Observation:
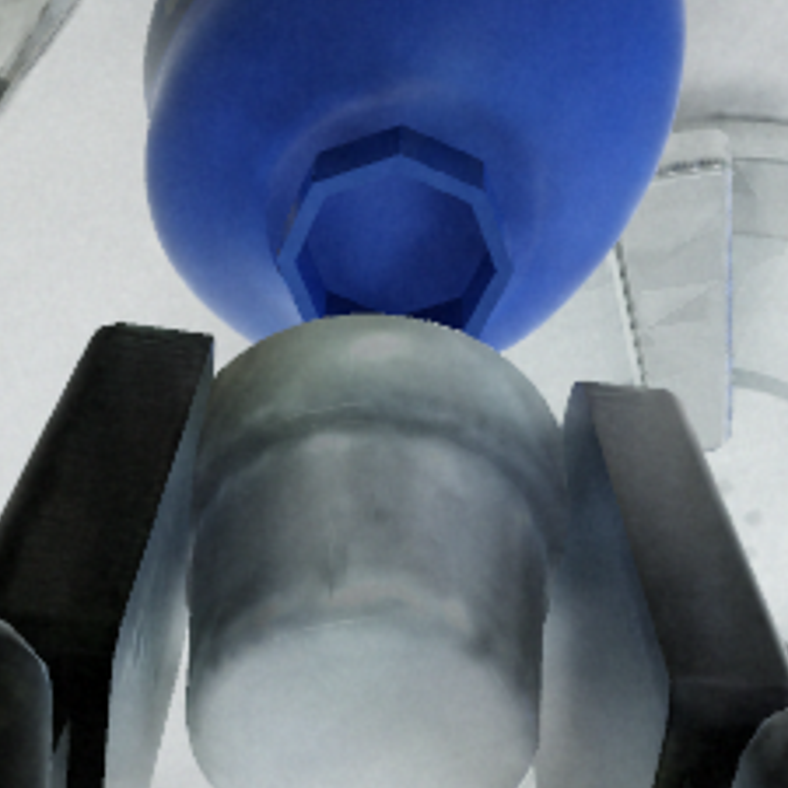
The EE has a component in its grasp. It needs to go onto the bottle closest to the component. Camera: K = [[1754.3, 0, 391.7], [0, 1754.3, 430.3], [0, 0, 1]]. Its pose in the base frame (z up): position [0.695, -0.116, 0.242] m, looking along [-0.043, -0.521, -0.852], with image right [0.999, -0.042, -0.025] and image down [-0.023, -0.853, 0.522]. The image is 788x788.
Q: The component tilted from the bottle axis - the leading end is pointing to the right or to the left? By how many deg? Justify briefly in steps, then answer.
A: Leading end at [373, 470]
20 mm back along its center line: [365, 693]
If it were straight, that would be at [360, 670]
The difference has a component of 5.6 px to the right
At about 18.39 px/mm, that's 5.6 / 18.39 = 0.3 mm
Its rear end leans asin(0.3 / 20) = 1° that way, so its leading end points to the left
Final answer: 1 degree left
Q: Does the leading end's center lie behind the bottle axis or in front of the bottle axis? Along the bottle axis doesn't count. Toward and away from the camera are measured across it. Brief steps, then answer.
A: Leading end at [373, 470], bottle at [394, 267]
Gap along the axis ≈ 36.9 mm
Pushed straight on, it lands at [388, 226]
Its miss has a component of 41.0 px toward the viewer
Scale that way ≈ 11.02 px/mm
Offset = 41.0 / 11.02 = 3.7 mm
Final answer: In front
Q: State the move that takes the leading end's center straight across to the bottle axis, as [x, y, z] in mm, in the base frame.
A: [0.4, -3.8, 0.0]
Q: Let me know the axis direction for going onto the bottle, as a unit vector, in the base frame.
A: [0.00, 0.00, -1.00]
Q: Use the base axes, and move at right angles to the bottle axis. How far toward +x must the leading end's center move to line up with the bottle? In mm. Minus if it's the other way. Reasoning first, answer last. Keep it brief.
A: Move to the right ≈ 0.7 mm, along [1.00, -0.09, 0.00]
Move away from the viewer ≈ 3.7 mm, along [-0.09, -1.00, 0.00]
x: 0.7 × 1.0 + 3.7 × -0.09 = 0.4 mm
Final answer: 0.4
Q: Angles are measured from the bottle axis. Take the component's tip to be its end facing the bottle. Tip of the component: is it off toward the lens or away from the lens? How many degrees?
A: Toward the lens, 5°
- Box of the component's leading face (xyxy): [179, 307, 566, 614]
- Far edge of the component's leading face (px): [365, 614]
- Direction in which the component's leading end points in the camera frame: [0.01, -0.59, 0.81]
